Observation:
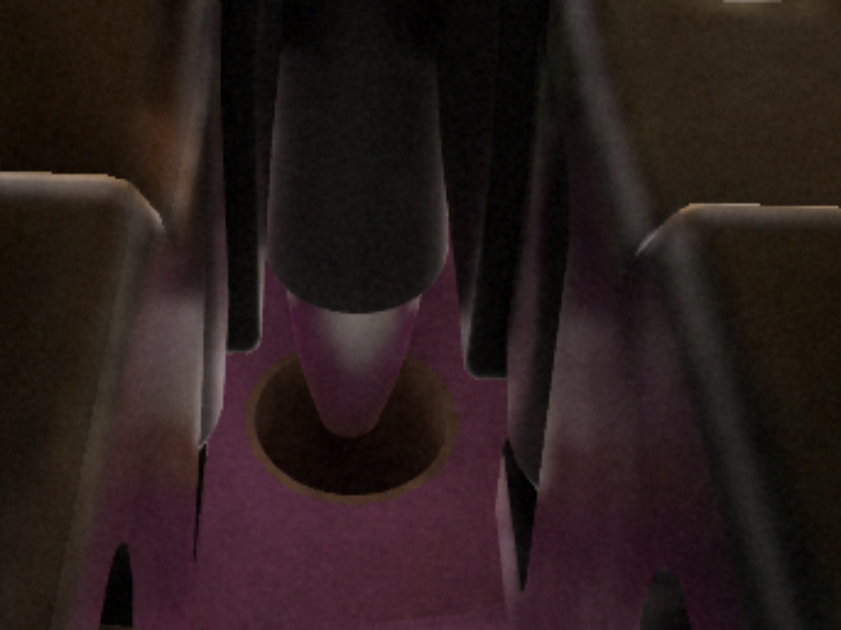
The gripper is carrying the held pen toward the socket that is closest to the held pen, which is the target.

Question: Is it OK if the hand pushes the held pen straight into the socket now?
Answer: No. Shift the held pen 4 mm farther from the camera. Then push it straight in.
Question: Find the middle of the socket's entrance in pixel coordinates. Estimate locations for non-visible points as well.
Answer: [351, 418]
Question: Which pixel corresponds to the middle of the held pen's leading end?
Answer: [349, 419]
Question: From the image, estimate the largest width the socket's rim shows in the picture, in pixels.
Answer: 193
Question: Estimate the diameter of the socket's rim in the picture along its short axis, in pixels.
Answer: 147
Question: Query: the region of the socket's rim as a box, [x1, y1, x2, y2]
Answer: [254, 347, 447, 495]
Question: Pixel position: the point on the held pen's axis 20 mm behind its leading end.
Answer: [356, 215]
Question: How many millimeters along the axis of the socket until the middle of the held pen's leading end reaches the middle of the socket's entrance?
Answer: 4 mm
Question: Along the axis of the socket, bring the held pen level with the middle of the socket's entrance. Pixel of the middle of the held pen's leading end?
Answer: [347, 458]
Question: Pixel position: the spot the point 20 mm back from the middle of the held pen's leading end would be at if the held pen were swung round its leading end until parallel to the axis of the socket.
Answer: [357, 213]
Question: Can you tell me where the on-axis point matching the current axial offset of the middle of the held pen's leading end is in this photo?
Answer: [352, 379]
